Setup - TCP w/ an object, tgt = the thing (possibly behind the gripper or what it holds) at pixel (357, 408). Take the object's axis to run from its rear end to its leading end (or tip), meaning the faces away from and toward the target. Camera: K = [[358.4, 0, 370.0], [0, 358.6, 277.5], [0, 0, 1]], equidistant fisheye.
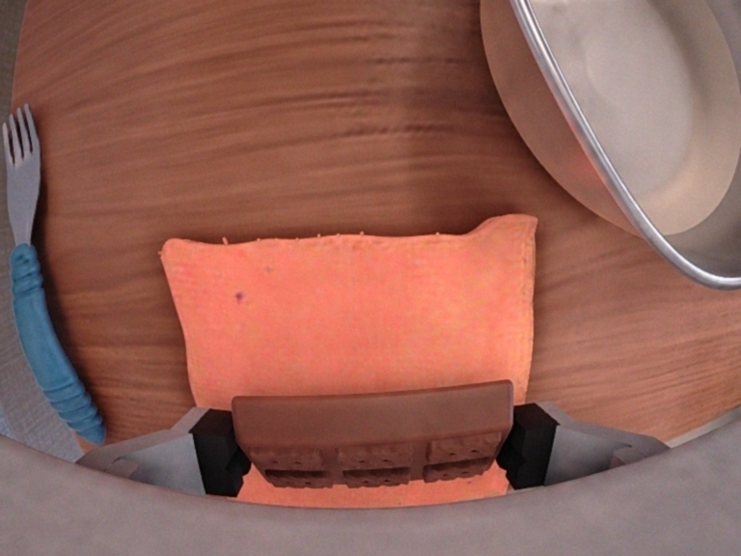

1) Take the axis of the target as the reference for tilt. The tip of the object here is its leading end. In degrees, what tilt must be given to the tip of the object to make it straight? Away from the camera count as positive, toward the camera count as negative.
+23°

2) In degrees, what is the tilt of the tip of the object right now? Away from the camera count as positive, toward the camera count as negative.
-23°

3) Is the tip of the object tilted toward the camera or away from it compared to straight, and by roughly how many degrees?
Toward the camera, 23°

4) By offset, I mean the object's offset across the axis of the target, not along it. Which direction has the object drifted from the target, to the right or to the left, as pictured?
It has drifted to the right.

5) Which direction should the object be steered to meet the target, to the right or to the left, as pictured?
It should be steered to the left.
